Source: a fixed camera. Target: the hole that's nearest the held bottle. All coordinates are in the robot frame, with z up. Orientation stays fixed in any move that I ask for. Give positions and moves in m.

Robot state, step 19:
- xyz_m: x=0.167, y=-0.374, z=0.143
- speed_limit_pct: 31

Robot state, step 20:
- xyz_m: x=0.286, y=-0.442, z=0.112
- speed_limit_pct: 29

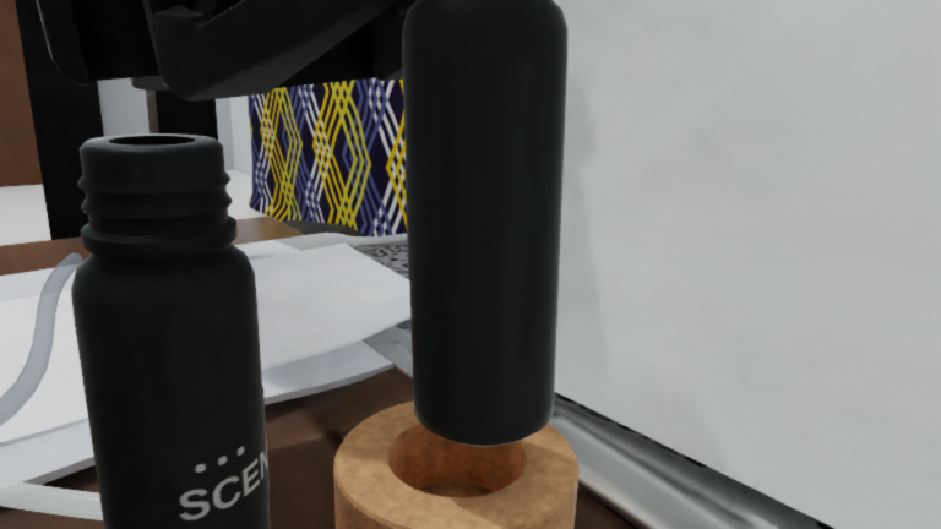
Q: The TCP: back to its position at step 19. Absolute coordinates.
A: x=0.167, y=-0.374, z=0.143
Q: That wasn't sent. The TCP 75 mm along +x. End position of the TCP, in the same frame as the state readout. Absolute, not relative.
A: x=0.361, y=-0.442, z=0.112
